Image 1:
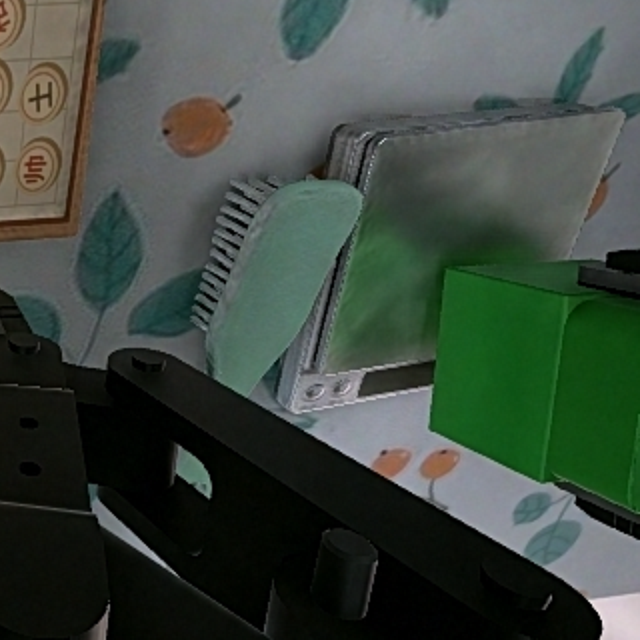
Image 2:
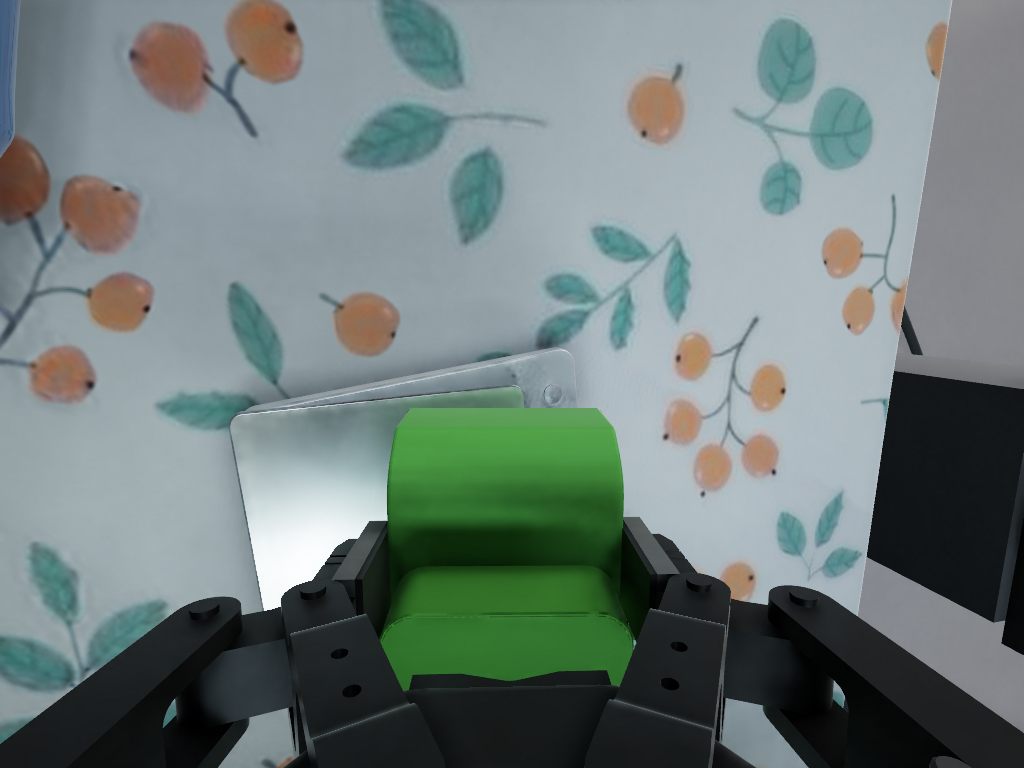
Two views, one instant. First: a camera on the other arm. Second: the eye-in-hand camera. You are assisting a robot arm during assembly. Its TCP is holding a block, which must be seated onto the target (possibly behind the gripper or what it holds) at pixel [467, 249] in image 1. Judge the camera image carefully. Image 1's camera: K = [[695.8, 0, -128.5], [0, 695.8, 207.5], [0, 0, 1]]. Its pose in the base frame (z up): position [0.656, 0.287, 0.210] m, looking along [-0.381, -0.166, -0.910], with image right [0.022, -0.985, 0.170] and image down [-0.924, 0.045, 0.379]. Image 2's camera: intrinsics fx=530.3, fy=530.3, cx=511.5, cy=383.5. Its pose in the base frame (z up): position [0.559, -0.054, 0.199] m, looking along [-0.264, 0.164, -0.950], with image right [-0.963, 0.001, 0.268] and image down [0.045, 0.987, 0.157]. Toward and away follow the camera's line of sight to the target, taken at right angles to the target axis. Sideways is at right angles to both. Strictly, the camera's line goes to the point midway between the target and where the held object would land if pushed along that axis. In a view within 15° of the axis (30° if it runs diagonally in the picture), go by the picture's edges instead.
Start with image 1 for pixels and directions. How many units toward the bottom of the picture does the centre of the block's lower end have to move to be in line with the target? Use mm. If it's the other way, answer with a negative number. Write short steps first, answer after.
Leading end at (508, 344), target at (467, 249)
Gap along the axis ≈ 14.5 mm
Pushed straight on, it lands at (471, 323)
Its miss has a component of 65.6 px toward the bottom of the picture
Scale that way ≈ 2.81 px/mm
Offset = 65.6 / 2.81 = 23.3 mm
=> -23.3
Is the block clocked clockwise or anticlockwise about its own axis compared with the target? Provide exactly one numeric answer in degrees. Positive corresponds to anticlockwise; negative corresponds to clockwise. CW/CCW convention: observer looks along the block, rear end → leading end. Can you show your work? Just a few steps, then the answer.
Across its leading end, its midline runs from (499, 423) to (518, 262)
Matched to the target, that would run from (505, 422) to (512, 263)
So it's rolled about 5° clockwise
=> -5
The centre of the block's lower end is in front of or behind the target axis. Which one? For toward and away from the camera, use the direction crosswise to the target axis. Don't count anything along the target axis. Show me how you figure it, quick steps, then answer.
Image 1: leading end at (508, 344), target at (467, 249)
Image 2: leading end at (504, 498), target at (402, 535)
Let g be the gap along the axis, d the offset away from image 1's camera, and s the offset downward in image 1
s ≈ 23.4 mm
In image 1 it looks 27.3 mm out along the axis: 0.83 g + 0.56 d - 0.02 s = 27.3
In image 2 it looks -4.4 mm out along the axis: 0.42 g - 0.77 d + 0.48 s = -4.4
Solving: g = 14.4 mm, d = 28.2 mm
=> behind
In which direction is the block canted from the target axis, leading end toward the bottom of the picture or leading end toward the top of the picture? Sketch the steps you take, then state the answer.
Leading end at (508, 344)
30 mm back along its center line: (604, 374)
If it were straight, that would be at (599, 394)
The difference has a component of 21.0 px toward the top of the picture
At about 3.23 px/mm, that's 21.0 / 3.23 = 6.5 mm
Its rear end leans asin(6.5 / 30) = 13° that way, so its leading end points toward the bottom of the picture
=> down
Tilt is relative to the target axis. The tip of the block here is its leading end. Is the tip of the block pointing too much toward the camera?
No
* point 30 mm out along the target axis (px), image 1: (553, 288)
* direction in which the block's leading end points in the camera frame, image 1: [-0.16, -0.14, 0.98]
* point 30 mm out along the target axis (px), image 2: (410, 579)
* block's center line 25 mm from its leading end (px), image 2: (505, 532)
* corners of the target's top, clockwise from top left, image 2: (224, 414), (524, 376), (543, 631), (276, 699)
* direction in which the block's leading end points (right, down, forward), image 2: [-0.02, -0.18, 0.98]
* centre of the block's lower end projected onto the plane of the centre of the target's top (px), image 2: (494, 484)
